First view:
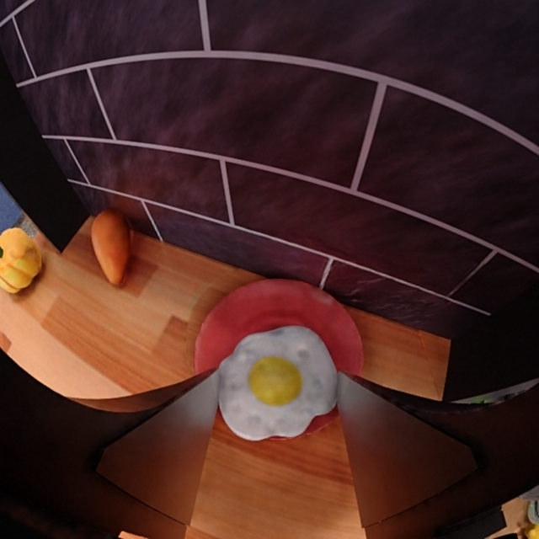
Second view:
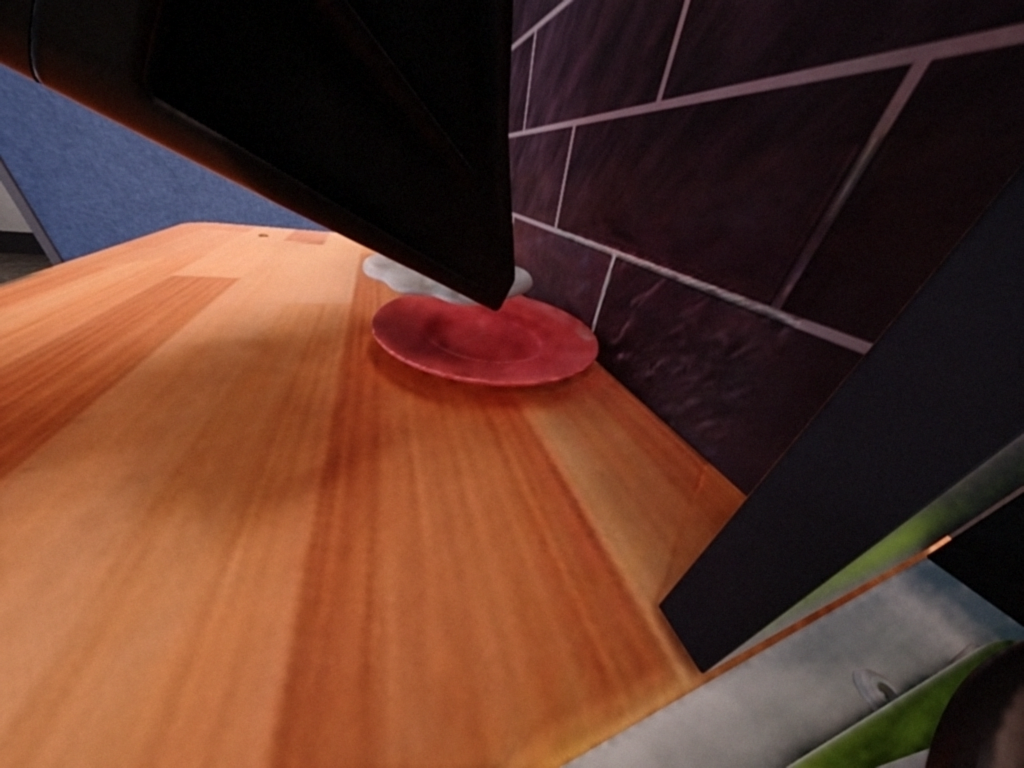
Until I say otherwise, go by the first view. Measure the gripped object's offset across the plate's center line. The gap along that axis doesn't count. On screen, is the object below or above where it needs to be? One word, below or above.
below
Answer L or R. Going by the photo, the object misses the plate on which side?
L
